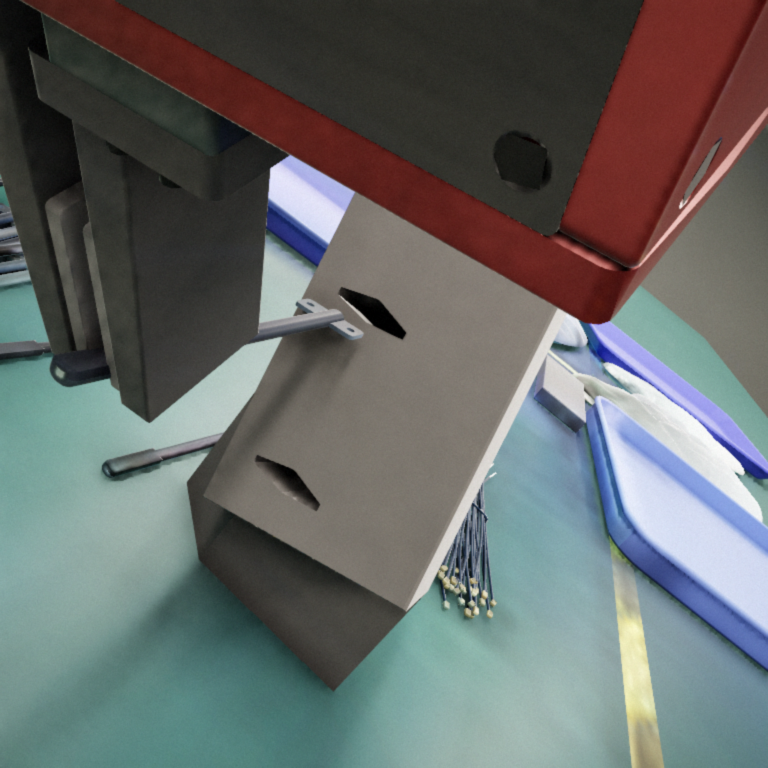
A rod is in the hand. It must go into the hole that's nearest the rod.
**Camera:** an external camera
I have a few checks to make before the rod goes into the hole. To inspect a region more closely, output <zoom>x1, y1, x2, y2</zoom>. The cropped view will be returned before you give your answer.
<zoom>230, 190, 470, 430</zoom>
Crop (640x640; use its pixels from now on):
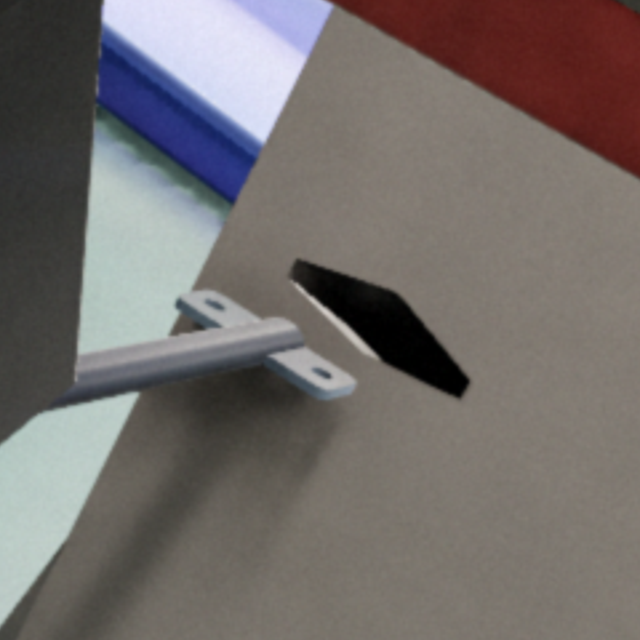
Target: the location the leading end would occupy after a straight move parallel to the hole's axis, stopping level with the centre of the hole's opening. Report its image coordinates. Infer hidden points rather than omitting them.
(290, 341)
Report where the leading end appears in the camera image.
(284, 337)
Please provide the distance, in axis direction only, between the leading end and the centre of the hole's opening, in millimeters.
2.4 mm
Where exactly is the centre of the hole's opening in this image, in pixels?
(380, 323)
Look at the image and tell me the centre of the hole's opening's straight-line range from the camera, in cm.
22.1 cm
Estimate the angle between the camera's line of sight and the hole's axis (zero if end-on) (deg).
16°
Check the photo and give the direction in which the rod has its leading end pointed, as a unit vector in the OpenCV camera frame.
[0.42, -0.17, 0.89]
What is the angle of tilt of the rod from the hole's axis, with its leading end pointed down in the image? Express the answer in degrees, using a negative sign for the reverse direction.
-15
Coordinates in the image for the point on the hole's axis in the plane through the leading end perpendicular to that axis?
(374, 318)
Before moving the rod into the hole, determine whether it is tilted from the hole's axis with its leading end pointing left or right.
right
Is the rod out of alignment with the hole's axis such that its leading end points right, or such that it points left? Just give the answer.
right
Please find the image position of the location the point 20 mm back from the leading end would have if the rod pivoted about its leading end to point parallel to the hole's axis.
(227, 296)
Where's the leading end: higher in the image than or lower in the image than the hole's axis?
lower
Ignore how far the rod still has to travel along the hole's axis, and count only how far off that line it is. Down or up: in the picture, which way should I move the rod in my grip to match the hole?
up
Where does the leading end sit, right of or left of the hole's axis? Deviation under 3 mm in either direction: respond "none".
left
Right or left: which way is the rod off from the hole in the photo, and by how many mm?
Left, 8.9 mm
